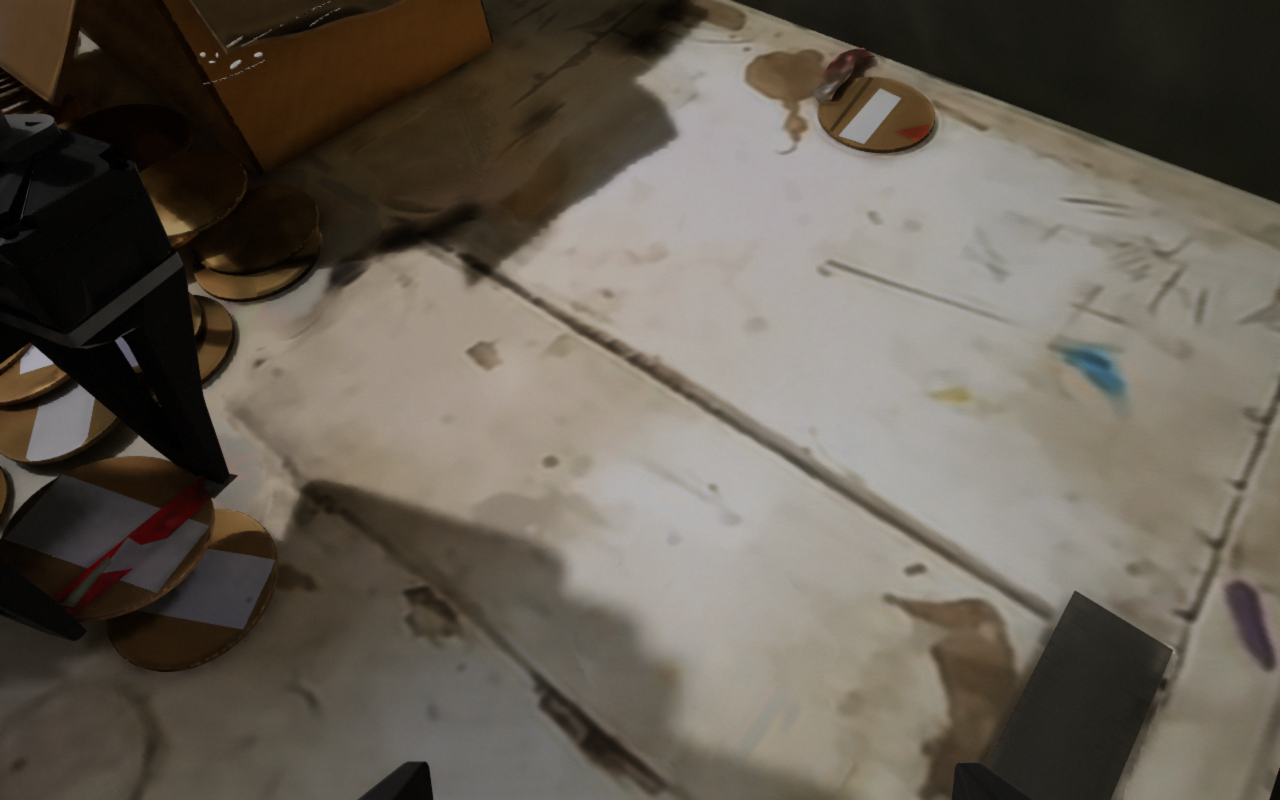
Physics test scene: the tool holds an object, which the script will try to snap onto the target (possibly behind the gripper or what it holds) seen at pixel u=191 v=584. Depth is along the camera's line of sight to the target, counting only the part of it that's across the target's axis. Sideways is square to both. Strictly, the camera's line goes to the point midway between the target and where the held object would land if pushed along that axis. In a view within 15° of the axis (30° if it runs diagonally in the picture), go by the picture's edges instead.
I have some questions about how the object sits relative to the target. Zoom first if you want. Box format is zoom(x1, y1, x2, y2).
zoom(0, 340, 390, 730)
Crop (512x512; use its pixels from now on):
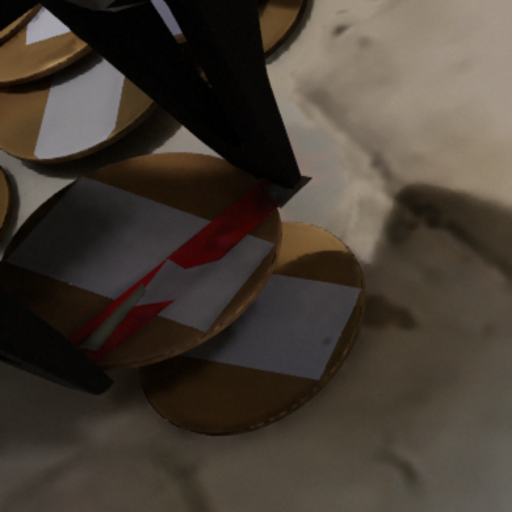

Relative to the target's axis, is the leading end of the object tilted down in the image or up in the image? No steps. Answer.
down

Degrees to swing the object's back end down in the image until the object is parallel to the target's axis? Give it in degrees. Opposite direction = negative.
13

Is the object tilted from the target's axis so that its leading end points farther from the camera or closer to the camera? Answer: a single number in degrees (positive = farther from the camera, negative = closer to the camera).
8

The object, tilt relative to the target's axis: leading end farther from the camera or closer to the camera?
farther

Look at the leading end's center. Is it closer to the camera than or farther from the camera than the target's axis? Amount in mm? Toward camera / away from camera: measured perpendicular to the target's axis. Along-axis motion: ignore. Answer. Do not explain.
farther, 9.8 mm

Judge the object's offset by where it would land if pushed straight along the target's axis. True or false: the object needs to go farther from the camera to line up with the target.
False
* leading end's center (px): (147, 255)
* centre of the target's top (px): (251, 321)
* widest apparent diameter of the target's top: 252 px
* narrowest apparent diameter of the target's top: 178 px
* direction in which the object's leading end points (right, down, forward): [-0.18, 0.63, 0.75]
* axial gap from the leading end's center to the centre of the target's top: 32.0 mm
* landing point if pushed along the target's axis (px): (224, 304)
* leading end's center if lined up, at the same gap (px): (176, 273)
